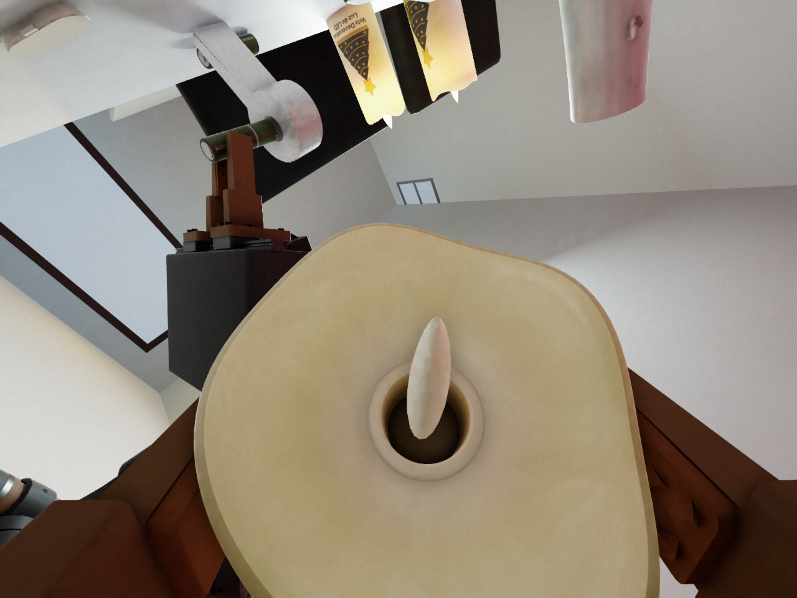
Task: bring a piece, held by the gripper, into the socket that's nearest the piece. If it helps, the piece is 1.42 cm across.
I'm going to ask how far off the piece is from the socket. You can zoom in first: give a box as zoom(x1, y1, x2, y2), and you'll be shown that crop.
zoom(210, 80, 310, 180)
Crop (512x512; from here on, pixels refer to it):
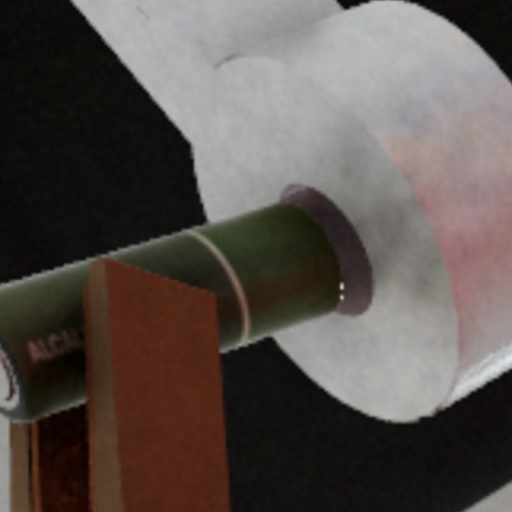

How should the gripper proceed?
Swing the piece's tail end 6° down in the image, pivoting on its leading end. Move the piece 2.7 mm farther from the camera. Then push it straight in.

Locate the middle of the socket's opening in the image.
(325, 251)

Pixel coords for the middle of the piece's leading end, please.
(316, 255)

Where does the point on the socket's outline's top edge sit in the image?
(288, 185)

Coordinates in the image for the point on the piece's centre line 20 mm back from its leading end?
(195, 295)

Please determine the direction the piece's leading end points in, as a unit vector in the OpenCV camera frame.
[0.55, -0.58, 0.60]

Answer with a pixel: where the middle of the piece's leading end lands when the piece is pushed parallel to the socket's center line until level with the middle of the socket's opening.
(335, 246)
